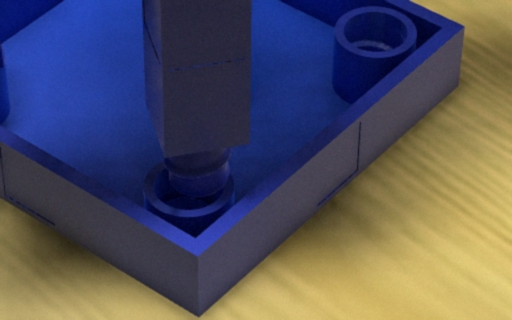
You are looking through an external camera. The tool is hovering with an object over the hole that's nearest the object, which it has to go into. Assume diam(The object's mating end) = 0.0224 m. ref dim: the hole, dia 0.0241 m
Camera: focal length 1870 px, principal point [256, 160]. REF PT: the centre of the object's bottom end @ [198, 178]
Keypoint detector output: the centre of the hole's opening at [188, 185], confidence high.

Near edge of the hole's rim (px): [189, 210]
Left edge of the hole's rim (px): [153, 186]
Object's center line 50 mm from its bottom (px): [196, 65]
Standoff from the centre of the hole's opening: 0.8 mm
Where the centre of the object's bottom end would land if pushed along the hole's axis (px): [198, 180]

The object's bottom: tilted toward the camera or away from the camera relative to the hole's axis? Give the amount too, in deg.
Toward, 1.3°

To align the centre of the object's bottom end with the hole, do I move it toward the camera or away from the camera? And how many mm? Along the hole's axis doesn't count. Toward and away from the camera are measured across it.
Toward, 2.6 mm

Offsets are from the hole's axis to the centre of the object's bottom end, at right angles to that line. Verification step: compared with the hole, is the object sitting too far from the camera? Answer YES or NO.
YES

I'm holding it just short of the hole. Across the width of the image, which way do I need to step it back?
To the left.

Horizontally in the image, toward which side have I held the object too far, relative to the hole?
The right.
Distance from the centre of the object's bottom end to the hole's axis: 4.2 mm
